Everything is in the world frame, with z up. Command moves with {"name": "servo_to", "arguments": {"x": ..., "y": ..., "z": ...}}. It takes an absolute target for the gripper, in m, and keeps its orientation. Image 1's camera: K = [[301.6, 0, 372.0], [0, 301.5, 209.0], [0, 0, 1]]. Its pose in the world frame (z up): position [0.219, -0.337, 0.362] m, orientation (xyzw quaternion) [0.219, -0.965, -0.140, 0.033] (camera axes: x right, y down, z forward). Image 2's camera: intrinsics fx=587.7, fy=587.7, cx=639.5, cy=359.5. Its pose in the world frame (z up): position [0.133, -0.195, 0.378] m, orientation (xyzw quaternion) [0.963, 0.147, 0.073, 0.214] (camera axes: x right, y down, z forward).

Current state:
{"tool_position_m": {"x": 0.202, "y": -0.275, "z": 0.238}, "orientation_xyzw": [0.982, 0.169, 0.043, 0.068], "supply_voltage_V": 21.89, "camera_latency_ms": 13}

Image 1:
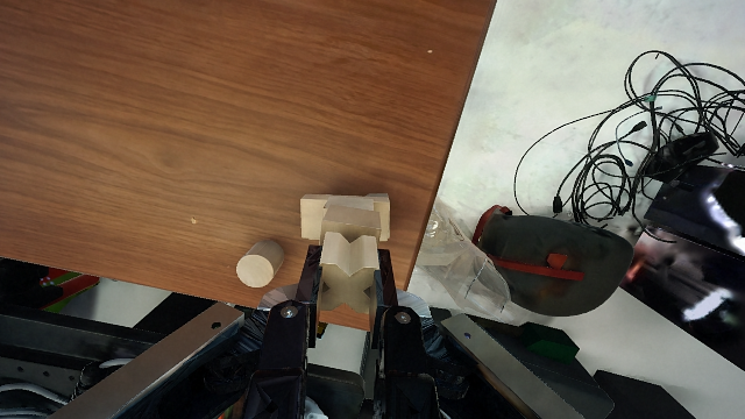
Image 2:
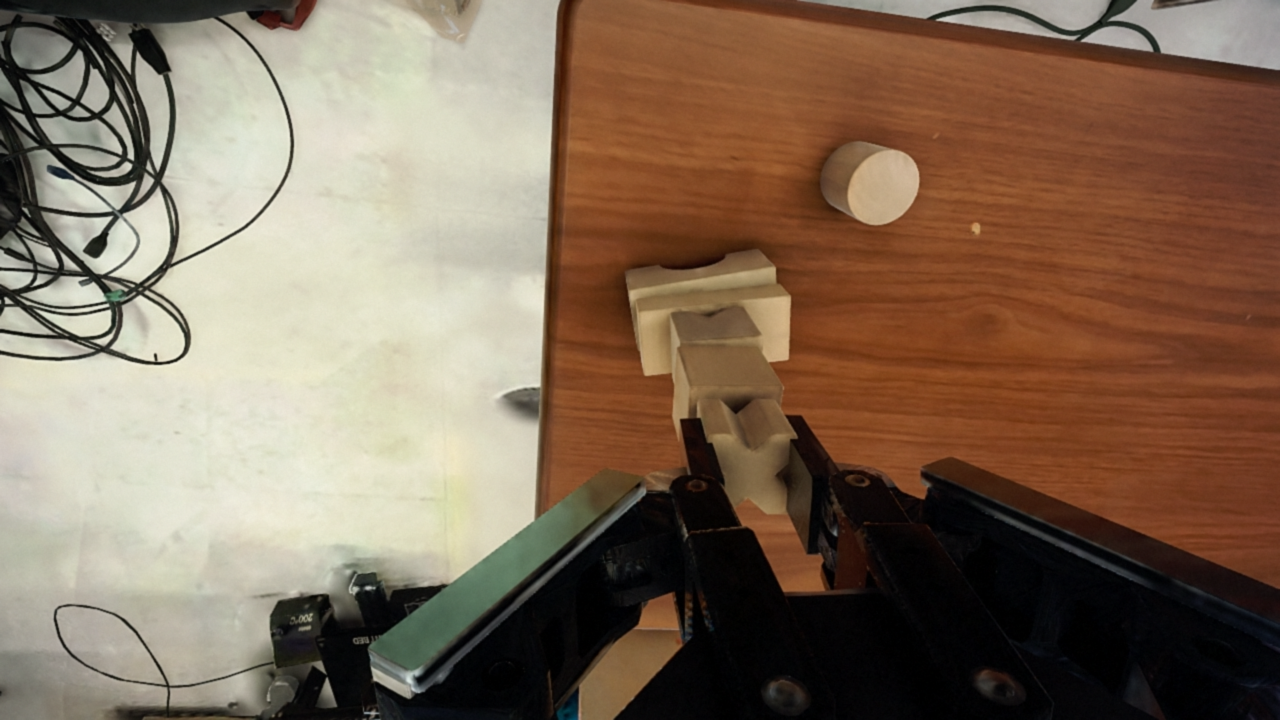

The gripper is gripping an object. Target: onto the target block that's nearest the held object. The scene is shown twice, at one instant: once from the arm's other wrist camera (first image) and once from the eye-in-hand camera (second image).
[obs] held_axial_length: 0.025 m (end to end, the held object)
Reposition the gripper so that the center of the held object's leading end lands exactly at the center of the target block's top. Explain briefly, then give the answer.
Now at {"x": 0.202, "y": -0.275, "z": 0.238}
Move by {"x": 0.000, "y": 0.000, "z": -0.004}
x: 0.202 + 0.000 = 0.202
y: -0.275 + 0.000 = -0.275
z: 0.238 - 0.004 = 0.234
Answer: {"name": "servo_to", "arguments": {"x": 0.202, "y": -0.275, "z": 0.234}}
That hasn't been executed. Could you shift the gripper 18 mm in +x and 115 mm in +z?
{"name": "servo_to", "arguments": {"x": 0.220, "y": -0.275, "z": 0.353}}
